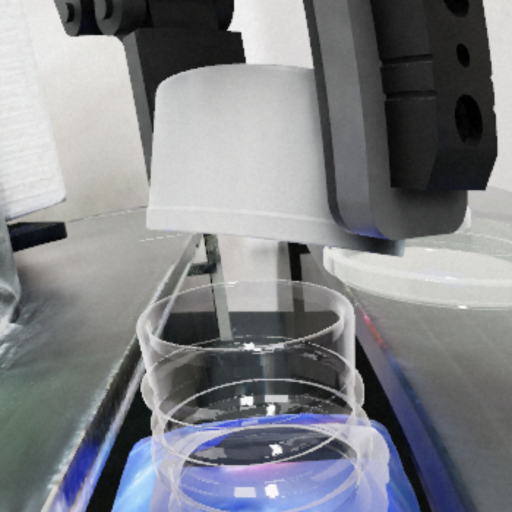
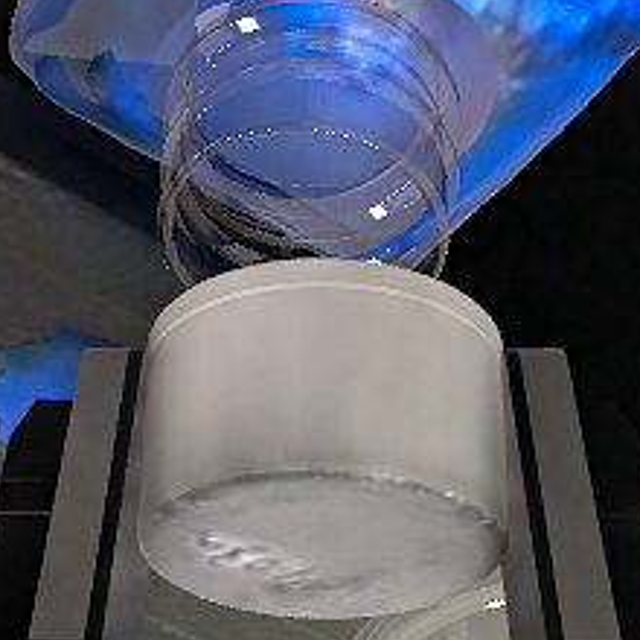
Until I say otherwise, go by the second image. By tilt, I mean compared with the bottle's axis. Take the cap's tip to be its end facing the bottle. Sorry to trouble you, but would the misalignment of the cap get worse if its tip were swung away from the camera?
No
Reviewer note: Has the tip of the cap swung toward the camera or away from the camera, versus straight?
The tip has swung 14.2° toward the camera.
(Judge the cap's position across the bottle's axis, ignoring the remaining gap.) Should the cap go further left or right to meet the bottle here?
left
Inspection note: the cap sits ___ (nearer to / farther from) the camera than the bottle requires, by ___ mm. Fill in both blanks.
Farther from, 9.7 mm
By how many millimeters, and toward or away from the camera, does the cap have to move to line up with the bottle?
9.7 mm toward the camera.
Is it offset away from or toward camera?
Away
